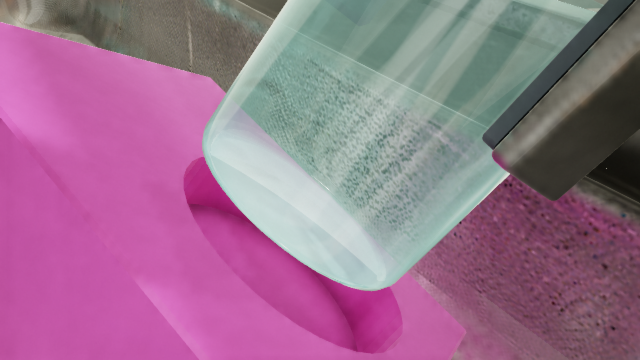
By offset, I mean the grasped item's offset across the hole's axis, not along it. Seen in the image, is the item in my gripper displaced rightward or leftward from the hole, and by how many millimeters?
Leftward, 5 mm
